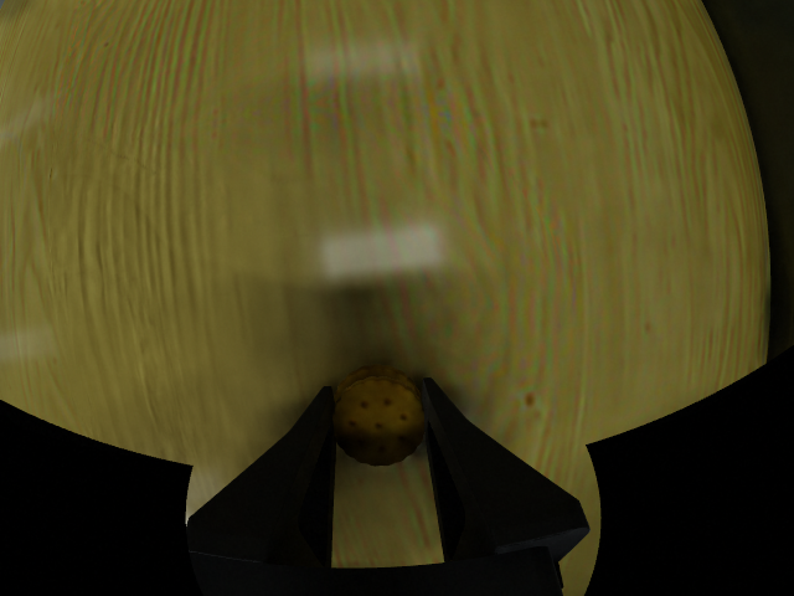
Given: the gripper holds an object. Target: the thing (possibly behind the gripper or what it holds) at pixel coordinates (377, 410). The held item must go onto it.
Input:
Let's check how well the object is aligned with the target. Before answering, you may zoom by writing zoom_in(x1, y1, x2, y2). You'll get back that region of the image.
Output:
zoom_in(260, 340, 440, 520)
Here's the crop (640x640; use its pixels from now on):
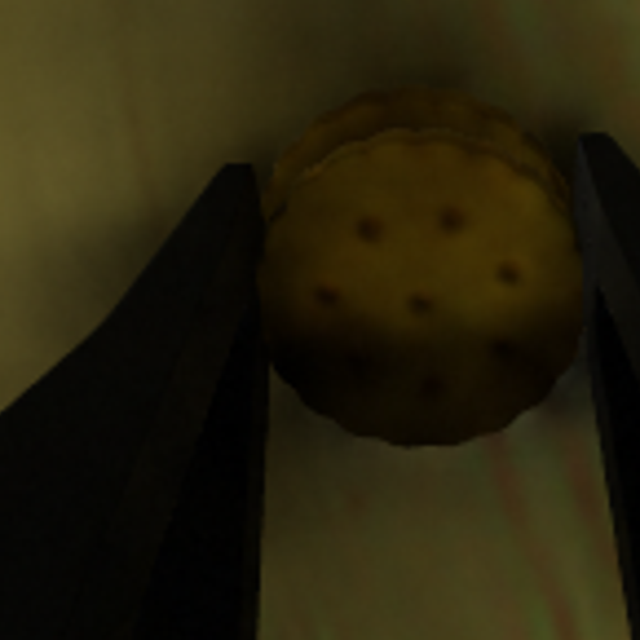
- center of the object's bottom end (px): x=421, y=283
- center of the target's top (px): x=416, y=248
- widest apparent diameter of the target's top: 318 px
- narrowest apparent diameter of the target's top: 285 px
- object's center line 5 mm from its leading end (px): x=423, y=299
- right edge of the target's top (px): x=576, y=240
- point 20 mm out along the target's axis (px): x=419, y=327
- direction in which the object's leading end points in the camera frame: [-0.07, 0.01, 1.00]
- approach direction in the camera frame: [-0.06, -0.07, 1.00]
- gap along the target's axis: 3.7 mm
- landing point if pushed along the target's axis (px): x=421, y=270
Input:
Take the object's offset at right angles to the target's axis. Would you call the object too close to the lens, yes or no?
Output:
No
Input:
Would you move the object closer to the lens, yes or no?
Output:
Yes
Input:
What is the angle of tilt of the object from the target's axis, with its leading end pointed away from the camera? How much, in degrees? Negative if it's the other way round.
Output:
4
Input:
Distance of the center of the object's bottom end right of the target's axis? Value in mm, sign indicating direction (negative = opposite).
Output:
0.4
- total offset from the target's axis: 2.6 mm
